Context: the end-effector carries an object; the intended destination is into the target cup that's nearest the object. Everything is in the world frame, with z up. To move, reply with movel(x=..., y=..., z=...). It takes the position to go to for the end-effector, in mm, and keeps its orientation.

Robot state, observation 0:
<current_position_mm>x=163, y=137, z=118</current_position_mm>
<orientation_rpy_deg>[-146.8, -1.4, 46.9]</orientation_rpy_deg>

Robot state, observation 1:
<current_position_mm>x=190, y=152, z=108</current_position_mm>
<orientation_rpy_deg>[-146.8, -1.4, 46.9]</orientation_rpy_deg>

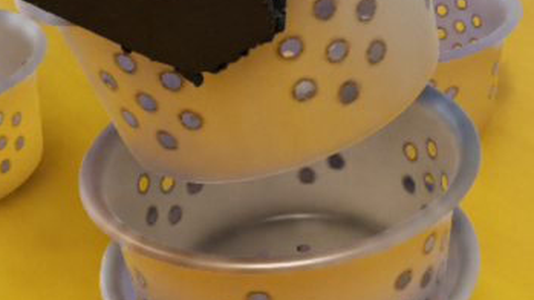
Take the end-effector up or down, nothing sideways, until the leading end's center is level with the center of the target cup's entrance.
movel(x=190, y=152, z=99)
